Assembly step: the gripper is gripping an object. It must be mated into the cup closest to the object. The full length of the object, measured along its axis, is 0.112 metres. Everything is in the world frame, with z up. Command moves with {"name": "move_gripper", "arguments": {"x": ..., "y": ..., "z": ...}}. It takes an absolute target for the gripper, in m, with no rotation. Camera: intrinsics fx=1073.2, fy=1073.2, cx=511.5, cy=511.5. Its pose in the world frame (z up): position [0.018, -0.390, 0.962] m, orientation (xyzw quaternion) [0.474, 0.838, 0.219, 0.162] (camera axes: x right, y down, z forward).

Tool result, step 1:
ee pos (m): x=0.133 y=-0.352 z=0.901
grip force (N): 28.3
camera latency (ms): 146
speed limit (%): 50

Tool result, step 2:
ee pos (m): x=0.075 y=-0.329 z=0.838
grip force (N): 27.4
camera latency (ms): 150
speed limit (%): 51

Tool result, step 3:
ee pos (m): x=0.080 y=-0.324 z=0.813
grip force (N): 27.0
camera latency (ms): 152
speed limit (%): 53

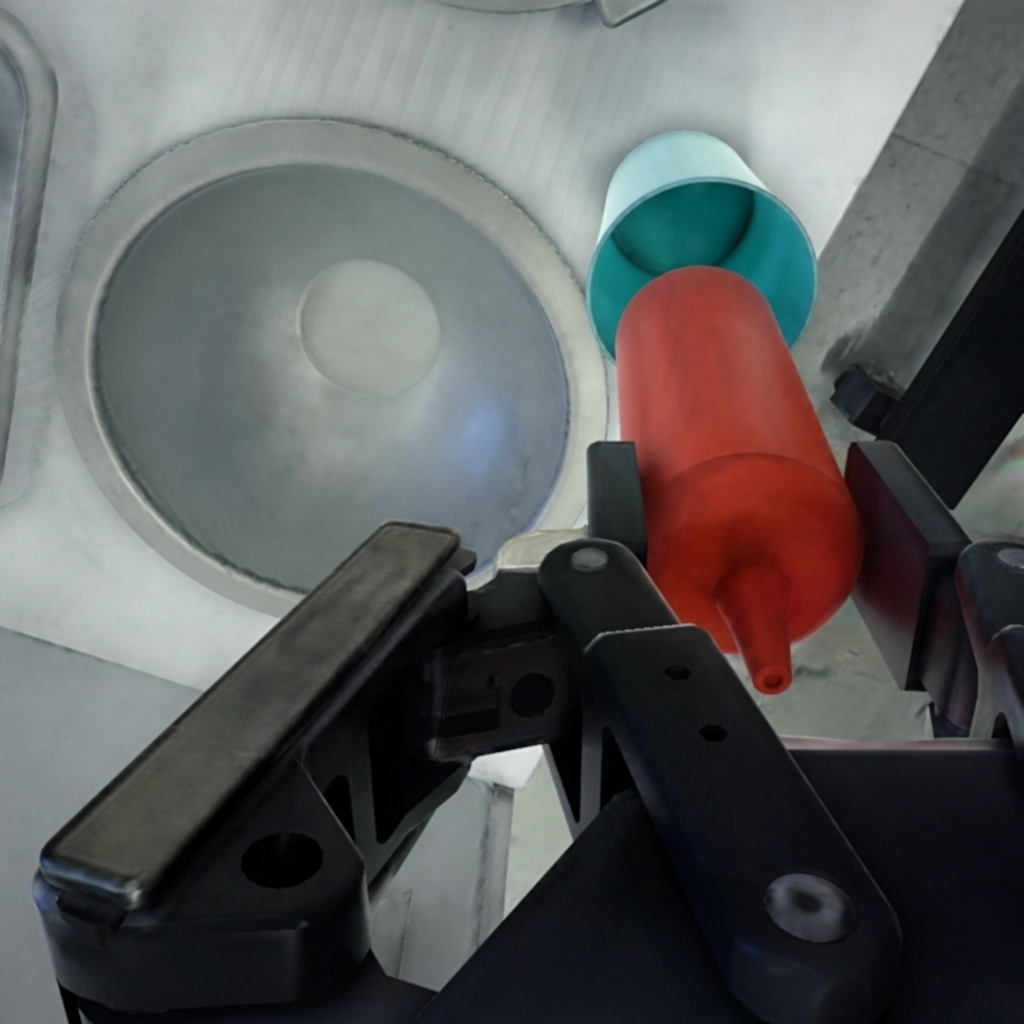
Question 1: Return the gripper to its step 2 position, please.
{"name": "move_gripper", "arguments": {"x": 0.075, "y": -0.329, "z": 0.838}}
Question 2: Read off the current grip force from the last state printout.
27.0 N
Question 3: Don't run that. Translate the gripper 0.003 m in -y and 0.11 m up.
{"name": "move_gripper", "arguments": {"x": 0.080, "y": -0.327, "z": 0.923}}
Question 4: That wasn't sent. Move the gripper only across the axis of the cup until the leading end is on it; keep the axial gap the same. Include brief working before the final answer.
Now at x=0.080 y=-0.324 z=0.813
Move by x=-0.009 y=-0.004 z=0.000
x: 0.080 - 0.009 = 0.071
y: -0.324 - 0.004 = -0.328
z: 0.813 + 0.000 = 0.813
=> {"name": "move_gripper", "arguments": {"x": 0.071, "y": -0.328, "z": 0.813}}
